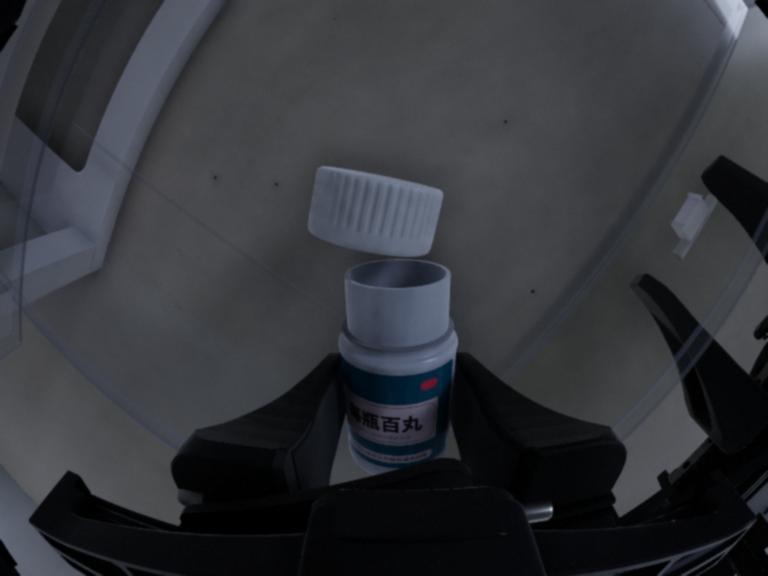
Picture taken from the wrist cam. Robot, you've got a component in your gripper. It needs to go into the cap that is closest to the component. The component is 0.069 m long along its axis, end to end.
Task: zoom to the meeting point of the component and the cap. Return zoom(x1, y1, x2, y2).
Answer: zoom(170, 206, 540, 576)
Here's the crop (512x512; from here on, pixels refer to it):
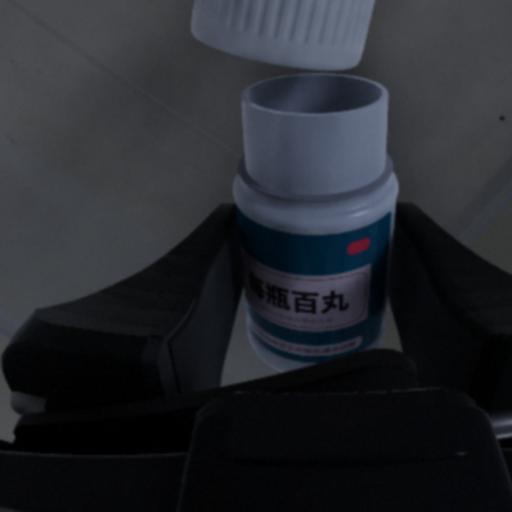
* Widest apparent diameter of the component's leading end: 147 px
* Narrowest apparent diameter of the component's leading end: 42 px
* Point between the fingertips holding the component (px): (315, 235)
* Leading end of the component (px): (314, 91)
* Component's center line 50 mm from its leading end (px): (316, 281)

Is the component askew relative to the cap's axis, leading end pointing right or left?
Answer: Left

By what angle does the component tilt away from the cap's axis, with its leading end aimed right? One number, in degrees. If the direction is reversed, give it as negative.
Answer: -13.1
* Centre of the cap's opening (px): (275, 43)
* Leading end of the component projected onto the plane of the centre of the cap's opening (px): (322, 55)
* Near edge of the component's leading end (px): (313, 115)
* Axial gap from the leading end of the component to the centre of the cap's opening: 8 mm
